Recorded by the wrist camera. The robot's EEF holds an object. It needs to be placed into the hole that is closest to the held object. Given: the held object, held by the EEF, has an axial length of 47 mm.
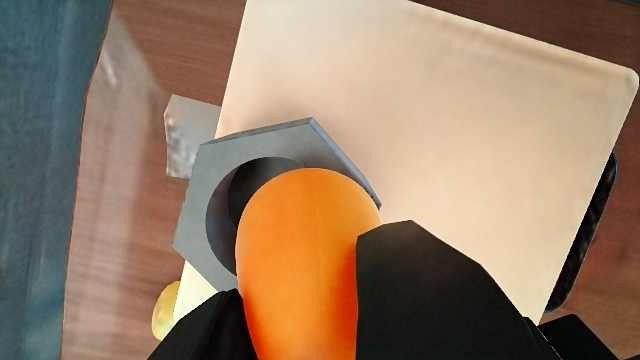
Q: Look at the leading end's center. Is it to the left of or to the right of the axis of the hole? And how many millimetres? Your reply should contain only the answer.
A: 9.8 mm right
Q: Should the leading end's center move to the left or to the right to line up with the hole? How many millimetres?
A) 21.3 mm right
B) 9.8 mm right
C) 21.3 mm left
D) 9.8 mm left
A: D
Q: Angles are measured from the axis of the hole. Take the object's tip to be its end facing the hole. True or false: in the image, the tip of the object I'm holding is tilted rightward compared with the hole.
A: False
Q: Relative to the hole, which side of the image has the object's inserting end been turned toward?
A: Left
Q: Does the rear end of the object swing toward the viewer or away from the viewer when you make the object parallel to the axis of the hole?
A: Toward
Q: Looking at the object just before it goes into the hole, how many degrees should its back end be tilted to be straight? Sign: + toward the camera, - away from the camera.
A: +12.7°
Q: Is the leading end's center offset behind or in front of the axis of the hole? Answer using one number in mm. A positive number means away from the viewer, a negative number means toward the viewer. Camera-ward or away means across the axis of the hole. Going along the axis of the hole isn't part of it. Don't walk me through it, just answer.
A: -2.4
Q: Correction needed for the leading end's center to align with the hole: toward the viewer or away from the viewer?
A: Away
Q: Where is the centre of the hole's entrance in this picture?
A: x=275, y=225
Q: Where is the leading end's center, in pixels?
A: x=311, y=232
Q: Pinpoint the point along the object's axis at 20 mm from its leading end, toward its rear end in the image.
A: x=316, y=283
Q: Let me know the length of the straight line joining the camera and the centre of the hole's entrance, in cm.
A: 10.8 cm
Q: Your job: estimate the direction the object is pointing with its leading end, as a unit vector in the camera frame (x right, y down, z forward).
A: [-0.07, -0.42, 0.91]
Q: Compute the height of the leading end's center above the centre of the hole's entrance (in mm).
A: 5.6
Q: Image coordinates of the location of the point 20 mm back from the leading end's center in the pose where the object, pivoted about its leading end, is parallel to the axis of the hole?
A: x=309, y=263
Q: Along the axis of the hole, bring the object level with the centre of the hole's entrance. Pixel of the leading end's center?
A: x=312, y=225
